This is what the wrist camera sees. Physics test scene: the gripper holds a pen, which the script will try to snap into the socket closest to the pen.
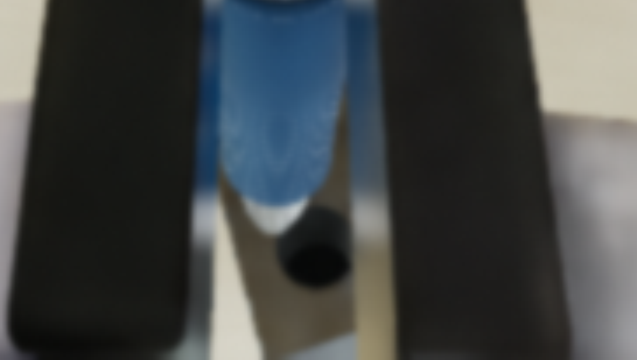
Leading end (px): (274, 217)
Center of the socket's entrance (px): (315, 245)
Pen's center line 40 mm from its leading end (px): (274, 49)
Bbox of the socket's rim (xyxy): [275, 204, 355, 288]
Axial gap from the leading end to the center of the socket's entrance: 12 mm
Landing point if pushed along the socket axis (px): (280, 254)

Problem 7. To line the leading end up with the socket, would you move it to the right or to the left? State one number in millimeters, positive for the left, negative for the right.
-4

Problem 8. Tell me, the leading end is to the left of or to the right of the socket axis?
Left

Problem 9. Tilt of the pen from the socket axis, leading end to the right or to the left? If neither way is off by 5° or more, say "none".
none

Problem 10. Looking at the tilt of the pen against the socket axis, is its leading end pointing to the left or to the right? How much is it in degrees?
Left, 3°
